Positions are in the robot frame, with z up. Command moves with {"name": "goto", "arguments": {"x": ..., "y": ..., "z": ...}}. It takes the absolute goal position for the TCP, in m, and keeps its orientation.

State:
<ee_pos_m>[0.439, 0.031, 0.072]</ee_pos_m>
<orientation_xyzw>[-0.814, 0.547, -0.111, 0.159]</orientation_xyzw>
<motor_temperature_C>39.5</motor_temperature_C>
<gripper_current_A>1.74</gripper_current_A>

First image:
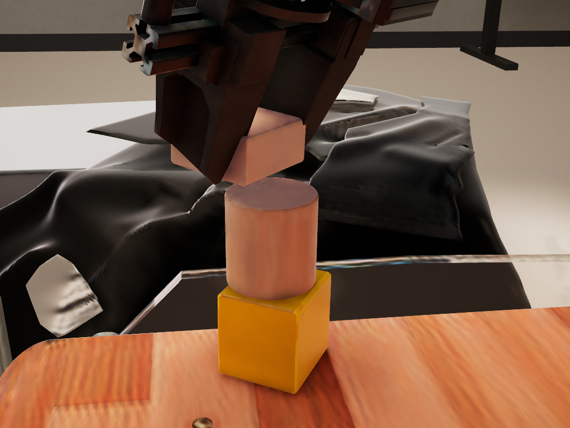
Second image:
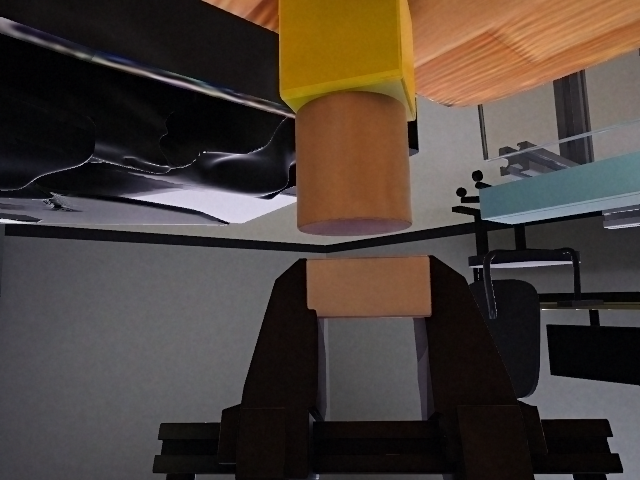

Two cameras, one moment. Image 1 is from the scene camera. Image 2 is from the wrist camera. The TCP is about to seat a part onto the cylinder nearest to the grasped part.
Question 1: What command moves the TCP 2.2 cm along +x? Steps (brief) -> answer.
Now at [0.439, 0.031, 0.072]
Move by [0.022, 0.000, 0.000]
x: 0.439 + 0.022 = 0.461
y: 0.031 + 0.000 = 0.031
z: 0.072 + 0.000 = 0.072
Final answer: {"name": "goto", "arguments": {"x": 0.461, "y": 0.031, "z": 0.072}}
